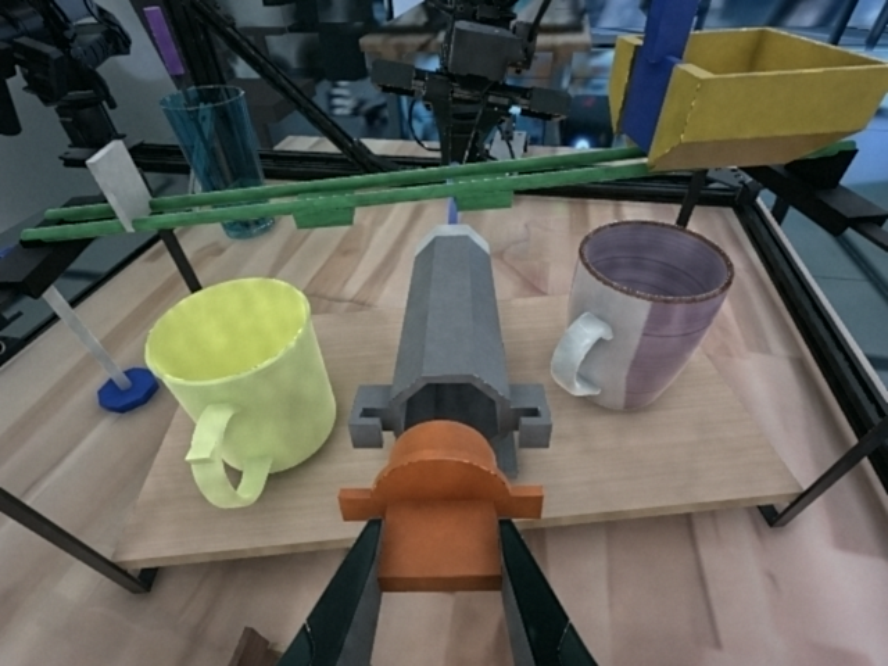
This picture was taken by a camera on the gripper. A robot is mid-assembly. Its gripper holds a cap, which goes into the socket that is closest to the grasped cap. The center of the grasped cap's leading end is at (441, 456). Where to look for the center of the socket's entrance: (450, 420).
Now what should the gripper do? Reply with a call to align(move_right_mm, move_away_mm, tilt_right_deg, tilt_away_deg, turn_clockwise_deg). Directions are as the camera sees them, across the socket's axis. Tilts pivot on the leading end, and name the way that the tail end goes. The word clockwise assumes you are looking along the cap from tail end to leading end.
align(2.9, 2.6, -1, 4, 0)
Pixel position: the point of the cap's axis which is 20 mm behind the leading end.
(441, 503)
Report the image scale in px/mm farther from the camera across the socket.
1.7
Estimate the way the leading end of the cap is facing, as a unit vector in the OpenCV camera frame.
[0.01, -0.52, 0.86]
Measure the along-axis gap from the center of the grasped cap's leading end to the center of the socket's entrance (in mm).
20.7
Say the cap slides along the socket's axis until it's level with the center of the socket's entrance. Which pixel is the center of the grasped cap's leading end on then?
(443, 415)
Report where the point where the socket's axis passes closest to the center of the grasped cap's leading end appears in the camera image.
(449, 461)
